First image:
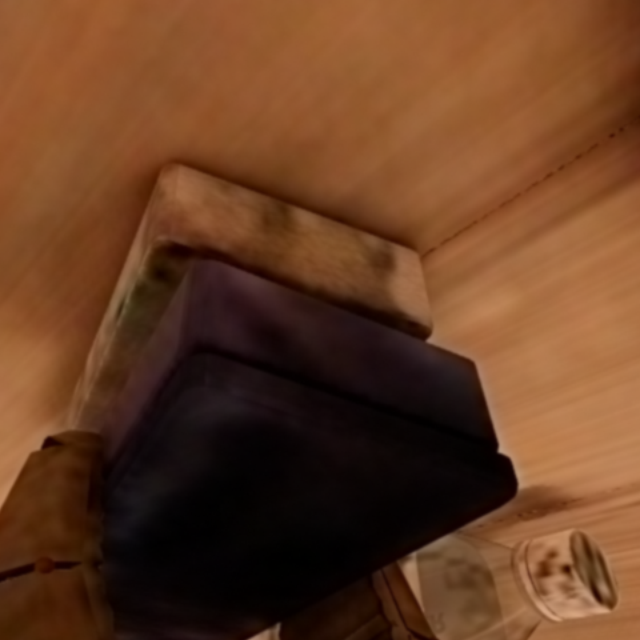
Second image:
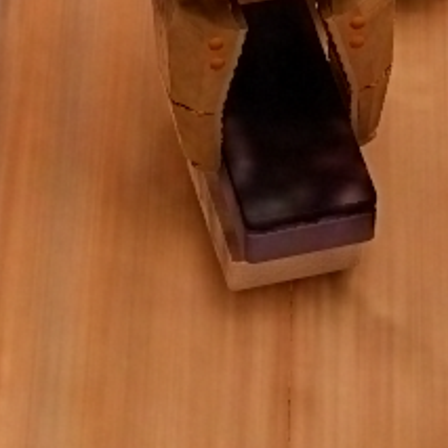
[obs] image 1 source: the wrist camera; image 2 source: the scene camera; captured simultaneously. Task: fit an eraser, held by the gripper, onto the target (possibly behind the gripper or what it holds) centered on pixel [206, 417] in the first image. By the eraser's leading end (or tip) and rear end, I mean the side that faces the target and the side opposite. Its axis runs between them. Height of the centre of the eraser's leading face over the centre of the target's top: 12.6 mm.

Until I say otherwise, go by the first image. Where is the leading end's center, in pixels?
(205, 468)
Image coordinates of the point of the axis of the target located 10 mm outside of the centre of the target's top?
(204, 450)
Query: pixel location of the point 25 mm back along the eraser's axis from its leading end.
(198, 561)
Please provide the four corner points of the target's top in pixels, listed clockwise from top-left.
(154, 233), (445, 331), (233, 511), (52, 472)
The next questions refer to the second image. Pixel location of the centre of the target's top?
(266, 158)
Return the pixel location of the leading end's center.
(275, 148)
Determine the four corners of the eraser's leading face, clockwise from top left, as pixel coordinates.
(180, 59), (302, 37), (375, 241), (246, 267)
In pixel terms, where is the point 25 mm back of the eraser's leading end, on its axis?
(276, 112)
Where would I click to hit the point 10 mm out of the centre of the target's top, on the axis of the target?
(267, 145)
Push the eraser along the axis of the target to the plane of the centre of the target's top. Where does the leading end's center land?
(273, 164)
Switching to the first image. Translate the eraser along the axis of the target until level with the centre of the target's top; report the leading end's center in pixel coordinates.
(208, 426)
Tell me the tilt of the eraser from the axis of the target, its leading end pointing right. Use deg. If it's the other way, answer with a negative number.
1
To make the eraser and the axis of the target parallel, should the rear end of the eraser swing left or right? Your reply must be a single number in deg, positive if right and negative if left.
1
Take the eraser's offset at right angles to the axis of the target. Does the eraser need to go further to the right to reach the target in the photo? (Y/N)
N
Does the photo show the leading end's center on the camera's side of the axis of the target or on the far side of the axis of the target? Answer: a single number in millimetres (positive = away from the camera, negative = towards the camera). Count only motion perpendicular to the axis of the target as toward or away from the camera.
4.7
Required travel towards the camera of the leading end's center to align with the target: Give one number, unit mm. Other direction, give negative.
4.7
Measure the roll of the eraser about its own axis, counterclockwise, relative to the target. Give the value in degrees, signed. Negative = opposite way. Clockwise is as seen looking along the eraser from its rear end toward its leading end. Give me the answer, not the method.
-2
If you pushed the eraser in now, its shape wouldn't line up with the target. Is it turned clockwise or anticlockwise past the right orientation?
It's turned clockwise past it.
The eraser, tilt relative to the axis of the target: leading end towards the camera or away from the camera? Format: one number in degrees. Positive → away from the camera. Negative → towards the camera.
4
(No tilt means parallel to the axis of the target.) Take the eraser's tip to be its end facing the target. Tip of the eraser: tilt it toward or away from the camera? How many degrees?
Toward, 4°
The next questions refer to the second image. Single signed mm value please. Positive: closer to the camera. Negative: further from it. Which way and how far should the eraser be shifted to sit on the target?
-3.1
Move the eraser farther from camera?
Yes
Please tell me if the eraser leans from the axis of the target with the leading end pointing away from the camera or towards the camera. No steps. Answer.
Towards
